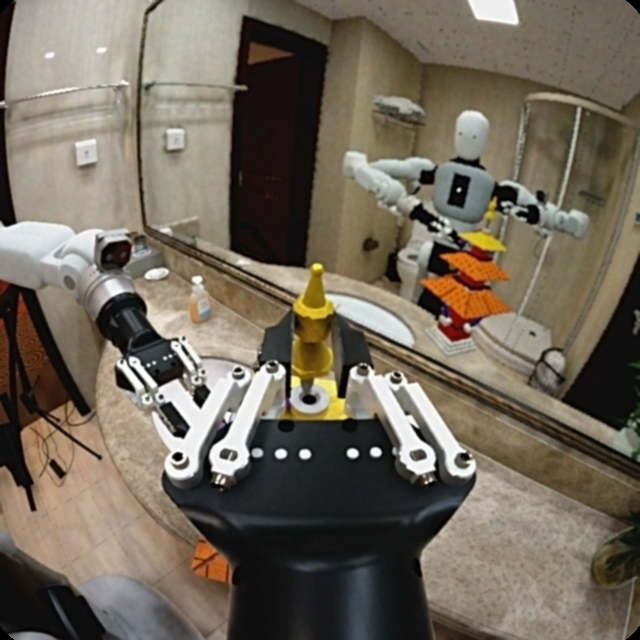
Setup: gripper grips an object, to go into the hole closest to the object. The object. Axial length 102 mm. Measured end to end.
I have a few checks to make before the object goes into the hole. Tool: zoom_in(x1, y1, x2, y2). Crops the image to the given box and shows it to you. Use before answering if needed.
zoom_in(260, 340, 360, 440)
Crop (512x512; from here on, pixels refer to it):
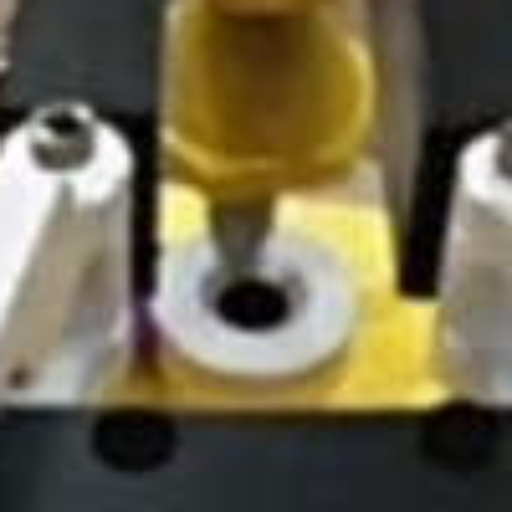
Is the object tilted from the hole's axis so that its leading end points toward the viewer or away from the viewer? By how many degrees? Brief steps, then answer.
If it were straight, the object would be seen about 43° from end-on
It's seen about 39° from end-on
Its rear end leans 43 - 39 = 4° toward the viewer, so its leading end points away from the viewer
Final answer: Away, 4 degrees
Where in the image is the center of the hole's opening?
(254,292)
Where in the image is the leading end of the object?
(235,272)
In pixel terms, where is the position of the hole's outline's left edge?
(202,288)
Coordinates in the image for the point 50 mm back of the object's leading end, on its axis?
(258,7)
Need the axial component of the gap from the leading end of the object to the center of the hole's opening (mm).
3.8 mm
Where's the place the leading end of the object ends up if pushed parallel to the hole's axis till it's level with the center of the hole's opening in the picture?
(234,290)
